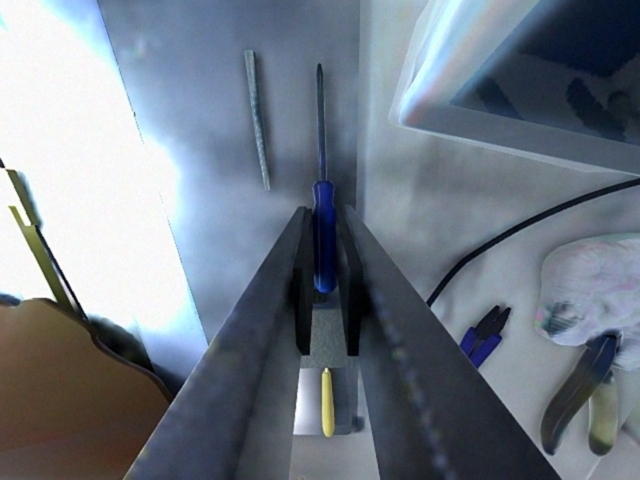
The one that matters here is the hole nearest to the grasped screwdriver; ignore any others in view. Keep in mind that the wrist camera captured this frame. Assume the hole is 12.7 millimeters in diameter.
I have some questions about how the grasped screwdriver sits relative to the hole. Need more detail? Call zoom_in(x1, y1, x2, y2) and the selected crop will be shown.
zoom_in(270, 190, 410, 330)
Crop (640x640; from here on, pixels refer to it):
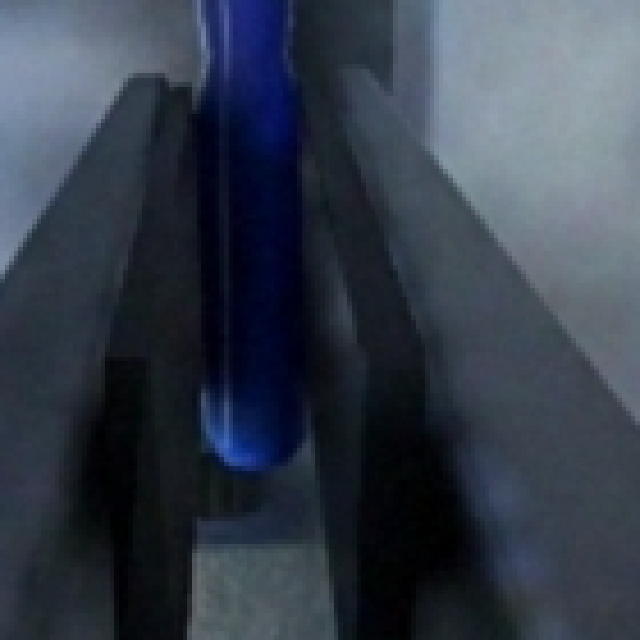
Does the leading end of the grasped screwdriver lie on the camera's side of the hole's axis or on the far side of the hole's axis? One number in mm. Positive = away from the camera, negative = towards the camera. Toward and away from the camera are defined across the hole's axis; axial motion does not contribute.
0
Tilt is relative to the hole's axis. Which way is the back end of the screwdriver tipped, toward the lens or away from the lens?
Away from the lens
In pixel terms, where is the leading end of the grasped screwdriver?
(260, 454)
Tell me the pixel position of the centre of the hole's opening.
(219, 482)
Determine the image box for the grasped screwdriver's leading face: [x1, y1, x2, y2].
[214, 436, 306, 473]
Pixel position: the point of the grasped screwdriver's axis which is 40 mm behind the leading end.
(248, 67)
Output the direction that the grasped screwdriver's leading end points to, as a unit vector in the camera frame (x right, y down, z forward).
[0.04, 0.99, 0.16]
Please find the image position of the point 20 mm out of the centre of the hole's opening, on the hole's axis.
(211, 311)
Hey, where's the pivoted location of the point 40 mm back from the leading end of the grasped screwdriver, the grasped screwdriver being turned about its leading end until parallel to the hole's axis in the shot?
(248, 73)
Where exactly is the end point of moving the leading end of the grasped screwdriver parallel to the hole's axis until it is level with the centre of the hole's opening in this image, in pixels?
(260, 482)
